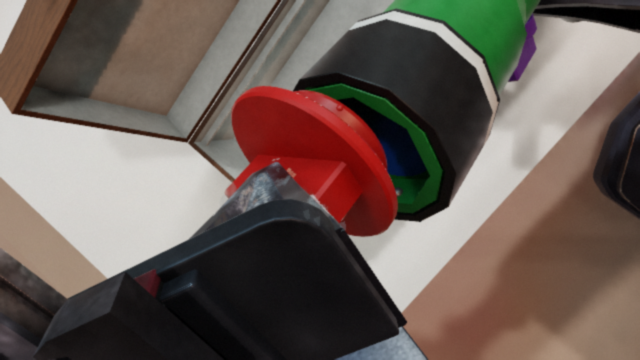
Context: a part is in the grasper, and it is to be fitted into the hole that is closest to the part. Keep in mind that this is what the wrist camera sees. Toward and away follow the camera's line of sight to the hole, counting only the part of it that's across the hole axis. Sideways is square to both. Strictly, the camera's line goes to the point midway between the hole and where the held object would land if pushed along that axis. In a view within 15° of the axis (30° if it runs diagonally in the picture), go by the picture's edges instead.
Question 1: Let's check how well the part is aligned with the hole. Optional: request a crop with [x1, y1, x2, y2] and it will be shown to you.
[230, 0, 510, 280]
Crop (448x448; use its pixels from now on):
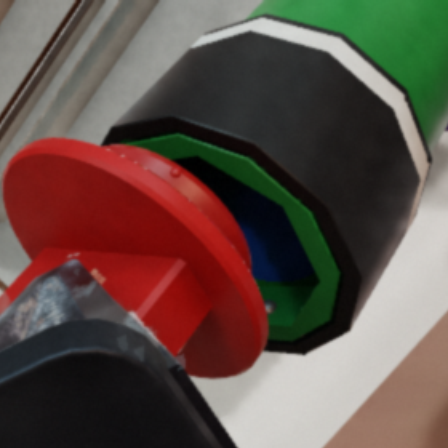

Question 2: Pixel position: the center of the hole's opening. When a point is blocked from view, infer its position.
(211, 247)

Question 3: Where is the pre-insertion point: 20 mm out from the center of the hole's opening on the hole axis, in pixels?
(158, 317)

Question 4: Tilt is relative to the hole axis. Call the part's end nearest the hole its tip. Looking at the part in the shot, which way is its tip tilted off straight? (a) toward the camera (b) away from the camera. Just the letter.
a

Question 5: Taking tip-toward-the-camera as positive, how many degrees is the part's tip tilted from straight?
4 degrees

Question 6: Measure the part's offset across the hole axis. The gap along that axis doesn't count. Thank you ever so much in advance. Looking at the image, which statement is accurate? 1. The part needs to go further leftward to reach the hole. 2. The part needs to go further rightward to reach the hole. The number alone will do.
2

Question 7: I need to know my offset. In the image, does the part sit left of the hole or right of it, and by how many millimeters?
Left of it, 10.0 mm

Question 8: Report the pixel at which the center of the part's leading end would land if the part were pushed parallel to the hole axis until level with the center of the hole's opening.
(177, 210)

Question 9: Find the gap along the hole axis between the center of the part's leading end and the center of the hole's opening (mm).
5.0 mm

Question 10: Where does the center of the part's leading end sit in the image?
(163, 226)

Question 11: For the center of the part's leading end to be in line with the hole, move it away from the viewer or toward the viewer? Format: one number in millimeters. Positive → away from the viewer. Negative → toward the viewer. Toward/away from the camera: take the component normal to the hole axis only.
+2.5

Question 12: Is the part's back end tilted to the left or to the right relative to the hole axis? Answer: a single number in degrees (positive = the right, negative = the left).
0

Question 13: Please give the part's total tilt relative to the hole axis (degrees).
4°
